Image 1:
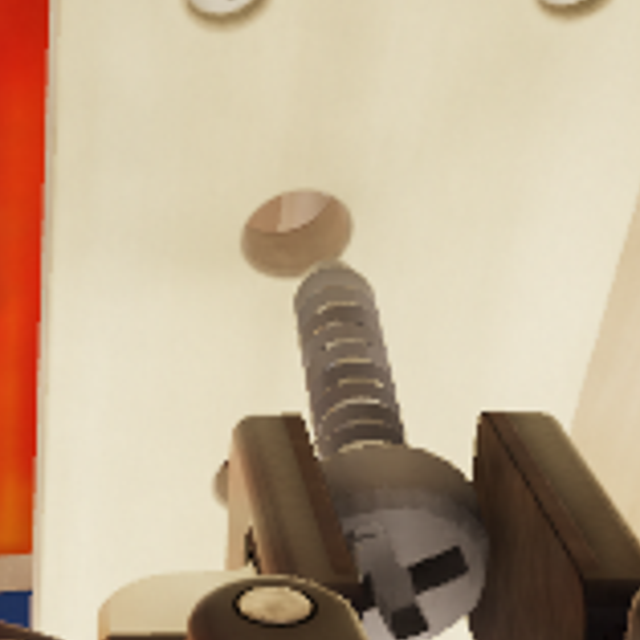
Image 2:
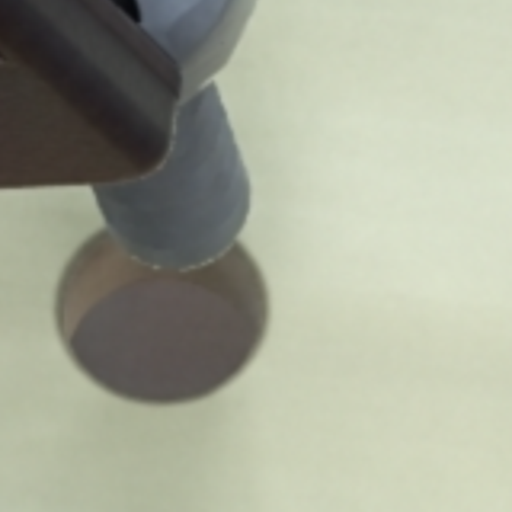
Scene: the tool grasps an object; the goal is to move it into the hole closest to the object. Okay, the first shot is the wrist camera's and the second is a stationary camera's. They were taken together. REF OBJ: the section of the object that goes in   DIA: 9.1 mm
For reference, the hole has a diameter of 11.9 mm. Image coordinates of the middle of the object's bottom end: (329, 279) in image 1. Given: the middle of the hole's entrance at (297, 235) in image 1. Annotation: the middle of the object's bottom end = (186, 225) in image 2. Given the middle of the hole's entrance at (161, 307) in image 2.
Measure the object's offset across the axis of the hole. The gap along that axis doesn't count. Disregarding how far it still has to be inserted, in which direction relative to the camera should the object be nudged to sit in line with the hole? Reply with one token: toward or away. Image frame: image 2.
toward

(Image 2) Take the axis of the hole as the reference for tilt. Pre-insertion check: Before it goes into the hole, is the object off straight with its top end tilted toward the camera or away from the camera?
Its top end is tilted 7° toward the camera.

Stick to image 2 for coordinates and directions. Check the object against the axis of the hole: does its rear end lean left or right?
left

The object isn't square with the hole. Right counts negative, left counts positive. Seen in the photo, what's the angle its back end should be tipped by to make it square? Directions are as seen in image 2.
-7°
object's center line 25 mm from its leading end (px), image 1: (355, 415)
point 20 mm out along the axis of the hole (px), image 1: (335, 352)
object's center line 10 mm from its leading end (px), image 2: (165, 168)
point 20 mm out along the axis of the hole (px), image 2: (161, 159)
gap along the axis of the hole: 6.6 mm
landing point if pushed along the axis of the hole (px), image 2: (186, 273)
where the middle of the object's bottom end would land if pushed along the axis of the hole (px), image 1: (317, 243)

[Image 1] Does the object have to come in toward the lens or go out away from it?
in

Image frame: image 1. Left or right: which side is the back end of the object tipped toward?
Left

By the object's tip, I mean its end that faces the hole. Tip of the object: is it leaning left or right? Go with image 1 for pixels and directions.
Right.

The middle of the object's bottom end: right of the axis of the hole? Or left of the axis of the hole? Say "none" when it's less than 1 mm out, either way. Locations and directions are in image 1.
right

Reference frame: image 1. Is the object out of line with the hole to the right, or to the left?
right
